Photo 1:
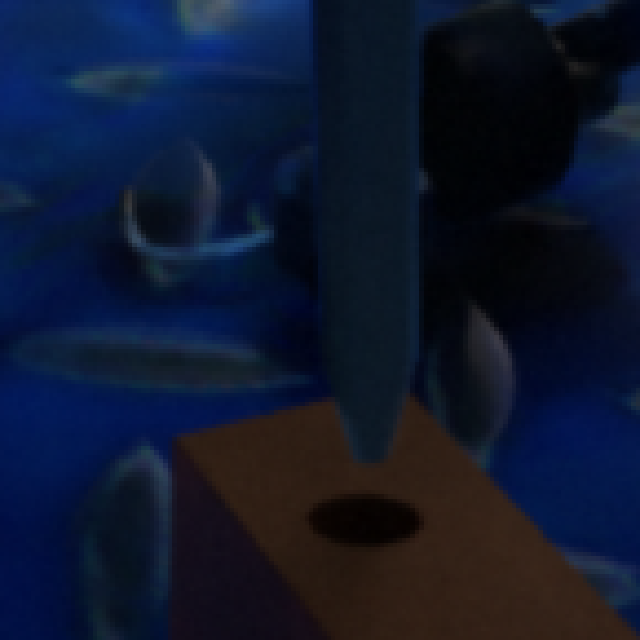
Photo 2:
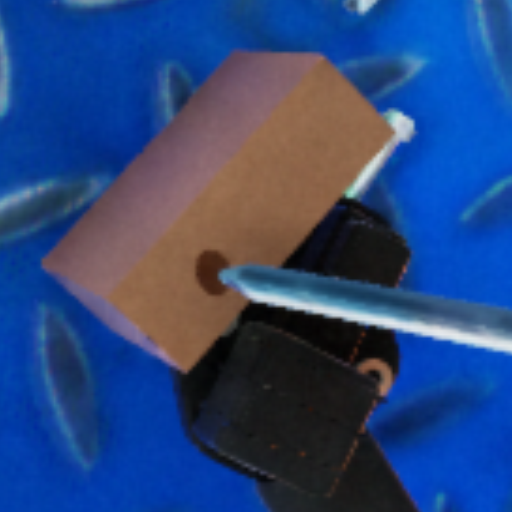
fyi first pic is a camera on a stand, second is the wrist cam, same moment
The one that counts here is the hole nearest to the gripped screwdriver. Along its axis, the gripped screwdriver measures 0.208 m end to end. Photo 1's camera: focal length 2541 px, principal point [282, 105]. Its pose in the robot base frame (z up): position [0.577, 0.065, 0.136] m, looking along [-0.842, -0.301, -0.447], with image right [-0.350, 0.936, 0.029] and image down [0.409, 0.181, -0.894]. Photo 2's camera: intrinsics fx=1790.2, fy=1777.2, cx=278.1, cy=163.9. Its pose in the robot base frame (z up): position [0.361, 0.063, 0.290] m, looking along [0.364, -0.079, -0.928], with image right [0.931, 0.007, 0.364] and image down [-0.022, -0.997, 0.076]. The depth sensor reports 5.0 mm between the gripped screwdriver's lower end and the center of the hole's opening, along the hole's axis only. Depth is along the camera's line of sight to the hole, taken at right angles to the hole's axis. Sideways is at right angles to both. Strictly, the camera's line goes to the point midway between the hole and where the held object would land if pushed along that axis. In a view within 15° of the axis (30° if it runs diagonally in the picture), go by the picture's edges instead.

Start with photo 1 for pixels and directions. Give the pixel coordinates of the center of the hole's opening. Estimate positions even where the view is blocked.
[364, 520]

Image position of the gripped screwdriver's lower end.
[371, 455]

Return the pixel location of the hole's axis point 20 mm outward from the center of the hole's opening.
[379, 248]

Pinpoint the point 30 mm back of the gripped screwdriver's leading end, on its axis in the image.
[357, 76]

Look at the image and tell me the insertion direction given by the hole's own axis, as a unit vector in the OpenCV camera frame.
[-0.03, 0.89, 0.45]

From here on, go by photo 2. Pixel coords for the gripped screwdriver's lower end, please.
[224, 276]

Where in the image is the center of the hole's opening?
[213, 272]

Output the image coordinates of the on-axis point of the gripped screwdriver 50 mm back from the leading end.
[436, 327]

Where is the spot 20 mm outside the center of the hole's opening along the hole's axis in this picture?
[261, 291]

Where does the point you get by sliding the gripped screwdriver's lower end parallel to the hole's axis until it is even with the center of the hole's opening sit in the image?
[213, 271]

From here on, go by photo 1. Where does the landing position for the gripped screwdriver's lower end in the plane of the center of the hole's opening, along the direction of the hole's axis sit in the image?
[368, 520]

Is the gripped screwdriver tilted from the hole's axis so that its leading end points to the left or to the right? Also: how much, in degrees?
right, 4 degrees

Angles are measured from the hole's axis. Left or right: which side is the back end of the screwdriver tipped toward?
Left

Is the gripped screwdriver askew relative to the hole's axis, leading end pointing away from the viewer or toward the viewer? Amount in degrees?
away, 11 degrees

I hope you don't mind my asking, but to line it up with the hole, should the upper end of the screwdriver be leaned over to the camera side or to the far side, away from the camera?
Far side

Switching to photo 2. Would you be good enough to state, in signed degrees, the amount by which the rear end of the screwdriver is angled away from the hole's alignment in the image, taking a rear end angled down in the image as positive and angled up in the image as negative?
-4°

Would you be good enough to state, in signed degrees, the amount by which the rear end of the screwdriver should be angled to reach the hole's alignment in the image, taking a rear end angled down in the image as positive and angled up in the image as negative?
+4°
